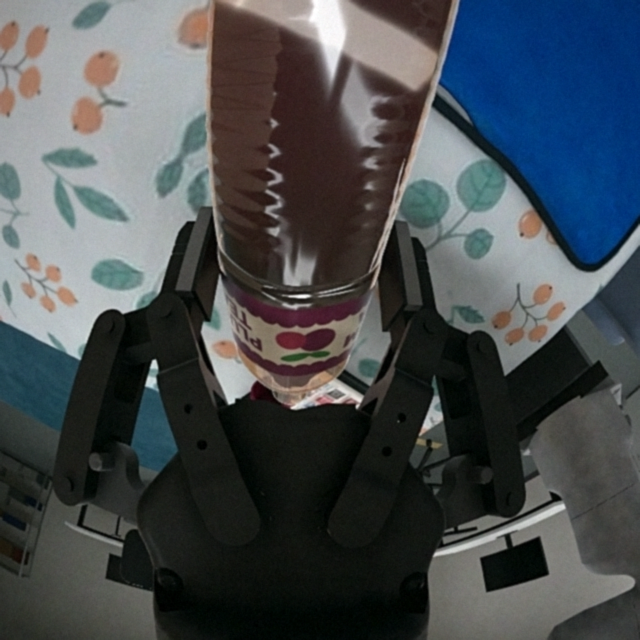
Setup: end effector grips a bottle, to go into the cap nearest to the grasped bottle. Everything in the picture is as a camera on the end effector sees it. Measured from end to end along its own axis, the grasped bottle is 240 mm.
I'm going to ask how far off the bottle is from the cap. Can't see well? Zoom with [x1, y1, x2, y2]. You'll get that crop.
[180, 240, 390, 450]
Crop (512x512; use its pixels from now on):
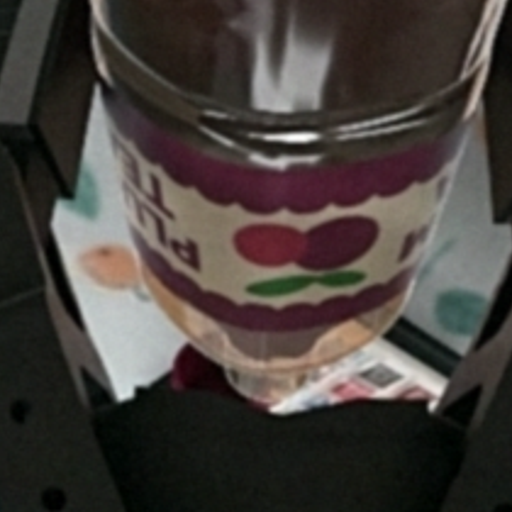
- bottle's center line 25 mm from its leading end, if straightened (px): (273, 304)
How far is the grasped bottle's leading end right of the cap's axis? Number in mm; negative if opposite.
+13.6
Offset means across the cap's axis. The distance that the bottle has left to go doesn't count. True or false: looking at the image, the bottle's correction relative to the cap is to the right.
False
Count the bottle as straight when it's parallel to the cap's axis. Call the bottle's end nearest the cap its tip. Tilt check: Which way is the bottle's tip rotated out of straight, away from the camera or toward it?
The tip is rotated 12° away from the camera.
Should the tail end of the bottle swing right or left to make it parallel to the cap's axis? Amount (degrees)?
1° right
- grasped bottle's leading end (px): (268, 361)
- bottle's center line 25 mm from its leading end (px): (271, 320)
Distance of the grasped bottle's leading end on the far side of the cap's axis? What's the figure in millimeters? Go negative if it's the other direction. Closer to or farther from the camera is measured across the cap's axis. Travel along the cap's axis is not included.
-4.0
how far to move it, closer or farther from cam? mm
farther, 4.0 mm
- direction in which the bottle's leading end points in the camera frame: [-0.11, 0.61, 0.78]
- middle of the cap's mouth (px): (222, 370)
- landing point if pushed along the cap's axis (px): (267, 382)
